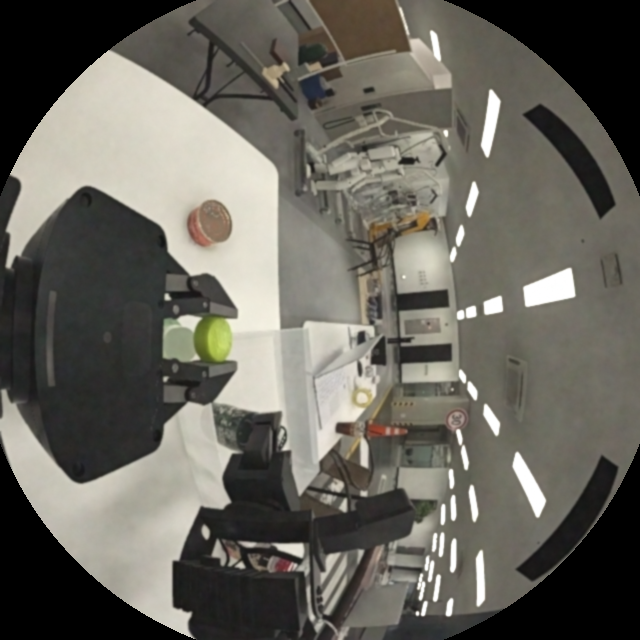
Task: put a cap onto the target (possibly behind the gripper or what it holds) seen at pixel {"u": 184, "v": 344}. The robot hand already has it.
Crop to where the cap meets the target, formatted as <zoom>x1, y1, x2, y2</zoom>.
<zoom>140, 270, 240, 370</zoom>
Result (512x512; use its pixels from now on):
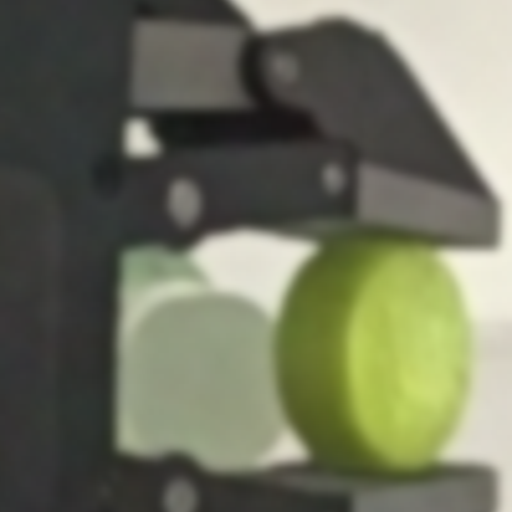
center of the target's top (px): [226, 382]
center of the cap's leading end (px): [347, 354]
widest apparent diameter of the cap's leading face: 235 px
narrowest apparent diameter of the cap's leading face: 140 px
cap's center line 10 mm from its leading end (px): [407, 355]
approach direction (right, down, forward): [-0.91, 0.07, 0.41]
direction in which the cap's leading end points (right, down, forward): [-0.98, 0.02, 0.19]
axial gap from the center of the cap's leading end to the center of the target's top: 26 mm
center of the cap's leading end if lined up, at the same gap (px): [330, 382]
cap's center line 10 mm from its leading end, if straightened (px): [395, 353]
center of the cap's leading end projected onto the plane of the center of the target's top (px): [243, 357]

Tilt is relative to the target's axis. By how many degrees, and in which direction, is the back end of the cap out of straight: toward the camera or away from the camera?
13.7°, away from the camera

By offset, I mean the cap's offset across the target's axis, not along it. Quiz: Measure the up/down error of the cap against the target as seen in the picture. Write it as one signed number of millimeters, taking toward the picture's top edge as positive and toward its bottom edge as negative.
+4 mm

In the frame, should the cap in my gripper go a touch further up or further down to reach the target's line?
down

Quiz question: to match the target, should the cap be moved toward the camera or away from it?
Toward it

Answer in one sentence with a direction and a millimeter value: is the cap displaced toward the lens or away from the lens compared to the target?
It is displaced 3 mm away from the lens.
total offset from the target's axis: 5 mm
